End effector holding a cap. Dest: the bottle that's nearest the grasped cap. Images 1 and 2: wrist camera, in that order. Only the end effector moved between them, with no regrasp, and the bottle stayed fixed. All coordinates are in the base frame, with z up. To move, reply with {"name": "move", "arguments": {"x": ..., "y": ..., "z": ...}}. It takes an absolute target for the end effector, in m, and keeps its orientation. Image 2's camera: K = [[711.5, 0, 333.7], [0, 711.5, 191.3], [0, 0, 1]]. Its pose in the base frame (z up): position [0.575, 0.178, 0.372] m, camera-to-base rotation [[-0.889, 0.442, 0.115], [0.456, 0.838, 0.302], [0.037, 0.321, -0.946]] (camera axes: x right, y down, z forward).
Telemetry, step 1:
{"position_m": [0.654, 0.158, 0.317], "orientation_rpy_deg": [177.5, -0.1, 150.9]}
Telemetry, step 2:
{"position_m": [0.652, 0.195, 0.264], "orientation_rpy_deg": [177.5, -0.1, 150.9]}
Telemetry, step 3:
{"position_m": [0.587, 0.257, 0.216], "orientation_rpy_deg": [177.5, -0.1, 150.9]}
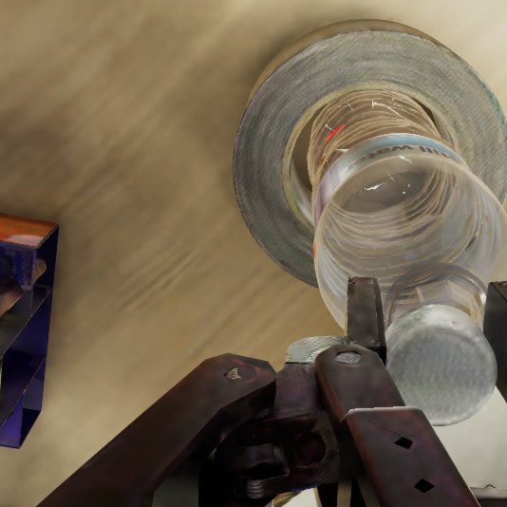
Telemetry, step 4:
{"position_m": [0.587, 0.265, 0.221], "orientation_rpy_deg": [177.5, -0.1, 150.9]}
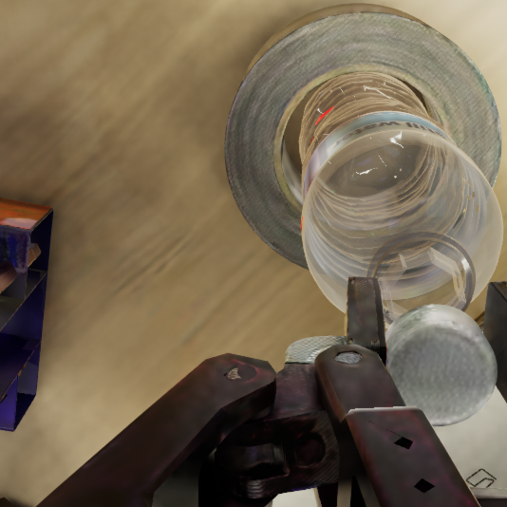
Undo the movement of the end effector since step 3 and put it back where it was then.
{"name": "move", "arguments": {"x": 0.587, "y": 0.257, "z": 0.216}}
